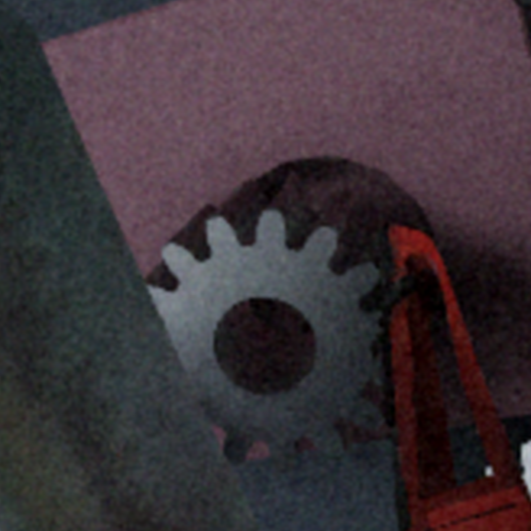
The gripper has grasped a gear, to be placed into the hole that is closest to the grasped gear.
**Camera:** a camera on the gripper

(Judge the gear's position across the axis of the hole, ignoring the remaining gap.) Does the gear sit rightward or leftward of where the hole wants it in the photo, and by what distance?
Leftward, 3.8 mm

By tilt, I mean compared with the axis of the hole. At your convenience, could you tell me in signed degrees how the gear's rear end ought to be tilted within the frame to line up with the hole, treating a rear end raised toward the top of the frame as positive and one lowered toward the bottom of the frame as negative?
+13°

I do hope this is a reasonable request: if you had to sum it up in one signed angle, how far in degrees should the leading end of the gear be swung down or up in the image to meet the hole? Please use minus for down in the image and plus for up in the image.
-13°

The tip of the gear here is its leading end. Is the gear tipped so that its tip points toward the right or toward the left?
Its tip points toward the left.

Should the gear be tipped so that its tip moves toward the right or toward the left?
Its tip should move toward the right.

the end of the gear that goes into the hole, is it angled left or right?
left

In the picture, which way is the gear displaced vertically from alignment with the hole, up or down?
Down
